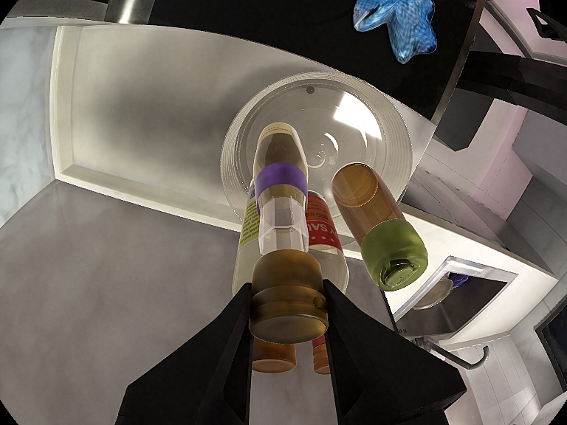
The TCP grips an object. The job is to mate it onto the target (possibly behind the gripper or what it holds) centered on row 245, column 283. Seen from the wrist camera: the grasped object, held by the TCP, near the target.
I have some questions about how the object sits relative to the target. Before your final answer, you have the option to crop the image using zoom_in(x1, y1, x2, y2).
zoom_in(220, 190, 380, 350)
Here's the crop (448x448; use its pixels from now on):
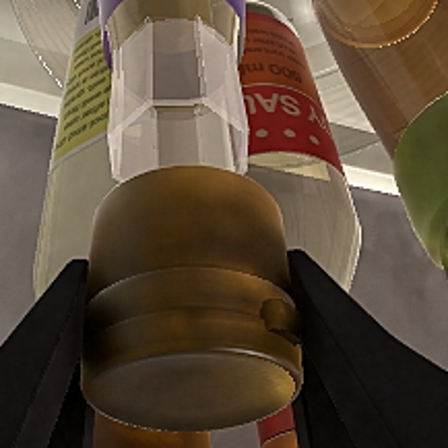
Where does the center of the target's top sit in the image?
(178, 154)
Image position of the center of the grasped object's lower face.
(187, 227)
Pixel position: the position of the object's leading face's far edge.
(189, 279)
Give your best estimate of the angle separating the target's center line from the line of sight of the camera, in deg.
42 degrees
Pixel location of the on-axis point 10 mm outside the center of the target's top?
(180, 191)
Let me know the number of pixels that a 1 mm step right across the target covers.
5.2
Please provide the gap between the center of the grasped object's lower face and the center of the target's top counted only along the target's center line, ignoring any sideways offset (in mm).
14.9 mm
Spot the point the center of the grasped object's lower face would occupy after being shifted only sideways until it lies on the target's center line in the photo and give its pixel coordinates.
(181, 211)
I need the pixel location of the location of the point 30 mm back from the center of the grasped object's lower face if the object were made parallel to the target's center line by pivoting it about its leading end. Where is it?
(195, 373)
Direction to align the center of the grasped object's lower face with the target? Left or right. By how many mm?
Left, 0.9 mm
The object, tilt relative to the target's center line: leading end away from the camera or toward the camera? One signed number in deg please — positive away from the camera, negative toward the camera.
-4
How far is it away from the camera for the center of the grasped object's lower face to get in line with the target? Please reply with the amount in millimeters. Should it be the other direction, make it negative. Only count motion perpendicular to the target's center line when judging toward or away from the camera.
-4.3
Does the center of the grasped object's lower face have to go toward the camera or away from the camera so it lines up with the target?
Toward
